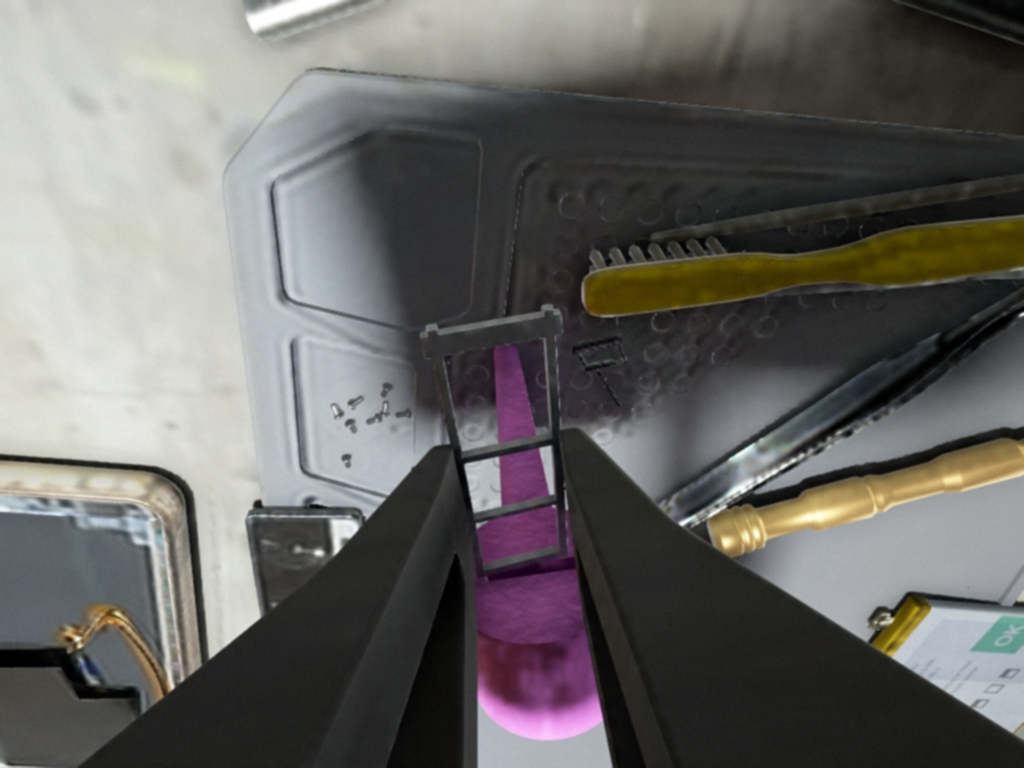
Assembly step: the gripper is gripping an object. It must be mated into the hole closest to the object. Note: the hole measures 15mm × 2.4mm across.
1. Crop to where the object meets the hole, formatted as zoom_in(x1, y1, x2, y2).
zoom_in(210, 250, 650, 690)
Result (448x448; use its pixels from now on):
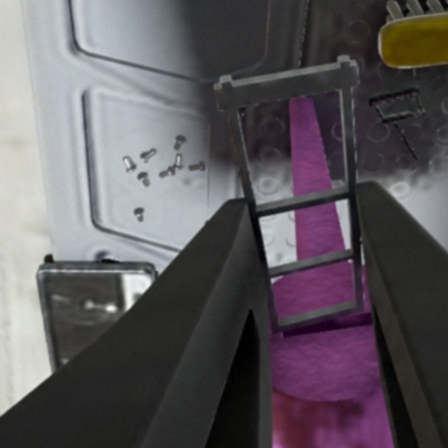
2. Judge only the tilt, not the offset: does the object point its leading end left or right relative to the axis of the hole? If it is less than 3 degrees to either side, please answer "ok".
ok
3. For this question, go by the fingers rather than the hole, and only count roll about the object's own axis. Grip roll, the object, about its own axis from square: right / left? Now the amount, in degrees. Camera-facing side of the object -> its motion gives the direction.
right, 7 degrees
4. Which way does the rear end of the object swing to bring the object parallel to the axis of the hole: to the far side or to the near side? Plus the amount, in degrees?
0 degrees
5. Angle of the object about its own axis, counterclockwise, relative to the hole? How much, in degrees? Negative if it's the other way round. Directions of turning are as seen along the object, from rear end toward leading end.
+5
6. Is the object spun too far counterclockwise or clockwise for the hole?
Counterclockwise
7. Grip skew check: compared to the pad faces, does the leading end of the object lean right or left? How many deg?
left, 1 degree
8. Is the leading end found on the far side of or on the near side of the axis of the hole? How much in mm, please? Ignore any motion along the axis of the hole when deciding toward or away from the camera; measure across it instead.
near side, 0.2 mm
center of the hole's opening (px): (330, 324)
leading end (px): (318, 322)
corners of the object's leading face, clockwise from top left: (270, 327), (364, 308), (366, 316), (271, 336)
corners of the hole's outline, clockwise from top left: (280, 325), (380, 310), (382, 323), (281, 337)
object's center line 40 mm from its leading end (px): (285, 85)
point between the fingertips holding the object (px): (308, 226)
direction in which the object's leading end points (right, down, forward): [0.11, 0.83, 0.55]
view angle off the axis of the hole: 41 degrees
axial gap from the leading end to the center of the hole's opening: 1.1 mm
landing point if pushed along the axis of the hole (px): (319, 327)
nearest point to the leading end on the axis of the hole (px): (330, 319)
